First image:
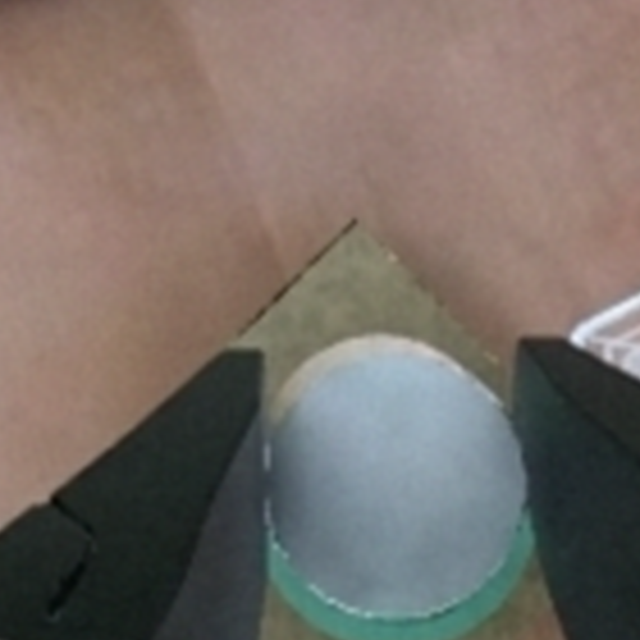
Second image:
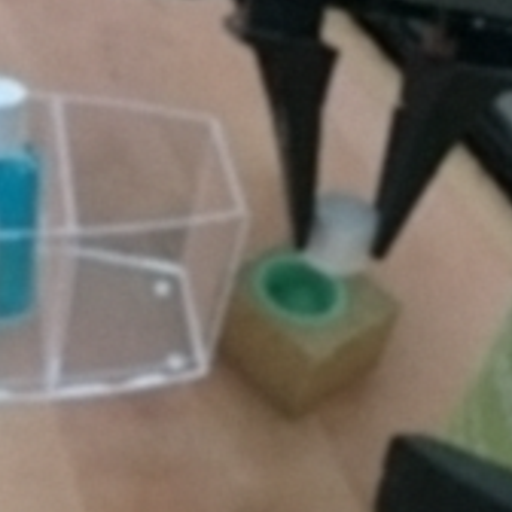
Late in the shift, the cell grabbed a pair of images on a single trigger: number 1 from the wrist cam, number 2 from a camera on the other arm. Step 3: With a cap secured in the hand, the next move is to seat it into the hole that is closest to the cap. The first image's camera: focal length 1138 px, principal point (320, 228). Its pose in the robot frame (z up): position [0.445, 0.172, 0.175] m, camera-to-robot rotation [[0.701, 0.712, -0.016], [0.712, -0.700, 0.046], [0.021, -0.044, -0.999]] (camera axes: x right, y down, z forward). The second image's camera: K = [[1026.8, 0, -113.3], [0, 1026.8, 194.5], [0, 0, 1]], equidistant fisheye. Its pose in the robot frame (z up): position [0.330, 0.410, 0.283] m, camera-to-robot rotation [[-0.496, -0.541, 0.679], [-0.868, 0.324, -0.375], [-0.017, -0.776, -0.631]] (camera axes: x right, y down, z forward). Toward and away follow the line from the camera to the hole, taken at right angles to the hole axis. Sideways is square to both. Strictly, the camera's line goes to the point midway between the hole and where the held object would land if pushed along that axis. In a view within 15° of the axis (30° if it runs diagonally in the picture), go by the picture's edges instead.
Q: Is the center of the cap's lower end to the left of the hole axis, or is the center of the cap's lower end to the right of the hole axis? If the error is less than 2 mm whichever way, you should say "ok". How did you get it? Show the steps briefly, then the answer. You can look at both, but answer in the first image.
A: Leading end at (380, 453), hole at (396, 507)
Gap along the axis ≈ 27.5 mm
Pushed straight in, it lands at (363, 418)
Its miss has a component of 32.5 px to the left
Scale that way ≈ 8.15 px/mm
Offset = 32.5 / 8.15 = 4.0 mm
Answer: left
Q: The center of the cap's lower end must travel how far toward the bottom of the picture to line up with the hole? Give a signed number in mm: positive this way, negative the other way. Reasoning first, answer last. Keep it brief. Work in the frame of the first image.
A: Leading end at (380, 453), hole at (396, 507)
Gap along the axis ≈ 27.5 mm
Pushed straight in, it lands at (363, 418)
Its miss has a component of 88.4 px toward the top of the picture
Scale that way ≈ 8.23 px/mm
Offset = 88.4 / 8.23 = 10.7 mm
Answer: +10.7
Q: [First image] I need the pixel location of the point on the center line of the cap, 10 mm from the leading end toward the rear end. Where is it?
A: (388, 469)
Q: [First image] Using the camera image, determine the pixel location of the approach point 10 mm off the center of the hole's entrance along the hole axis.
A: (404, 524)
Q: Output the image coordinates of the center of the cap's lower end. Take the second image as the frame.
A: (332, 252)
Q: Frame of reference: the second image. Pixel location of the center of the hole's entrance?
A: (300, 287)
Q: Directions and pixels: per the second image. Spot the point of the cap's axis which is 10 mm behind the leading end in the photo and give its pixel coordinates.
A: (340, 230)
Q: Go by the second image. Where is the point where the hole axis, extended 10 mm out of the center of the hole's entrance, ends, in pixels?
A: (307, 267)
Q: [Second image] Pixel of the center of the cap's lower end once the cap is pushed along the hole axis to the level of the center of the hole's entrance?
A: (312, 310)
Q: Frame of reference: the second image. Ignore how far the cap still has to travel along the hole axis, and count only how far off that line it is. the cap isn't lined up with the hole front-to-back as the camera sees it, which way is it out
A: forward, toward the camera
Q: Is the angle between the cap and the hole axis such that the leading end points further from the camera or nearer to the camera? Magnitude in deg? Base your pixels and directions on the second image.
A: 0°
